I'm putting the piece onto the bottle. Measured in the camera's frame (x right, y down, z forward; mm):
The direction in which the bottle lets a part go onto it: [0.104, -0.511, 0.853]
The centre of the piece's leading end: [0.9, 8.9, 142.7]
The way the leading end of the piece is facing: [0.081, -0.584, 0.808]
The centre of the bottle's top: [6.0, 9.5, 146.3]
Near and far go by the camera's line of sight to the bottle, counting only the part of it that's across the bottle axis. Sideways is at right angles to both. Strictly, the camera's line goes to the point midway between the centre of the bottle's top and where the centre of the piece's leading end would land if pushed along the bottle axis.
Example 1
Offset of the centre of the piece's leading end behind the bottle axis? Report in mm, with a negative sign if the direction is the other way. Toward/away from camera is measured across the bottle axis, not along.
-1.9

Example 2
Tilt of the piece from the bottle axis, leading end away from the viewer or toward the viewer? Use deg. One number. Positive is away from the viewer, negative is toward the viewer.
-5

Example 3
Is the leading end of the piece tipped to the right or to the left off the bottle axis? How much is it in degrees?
2° left

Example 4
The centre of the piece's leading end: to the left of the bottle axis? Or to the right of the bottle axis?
left
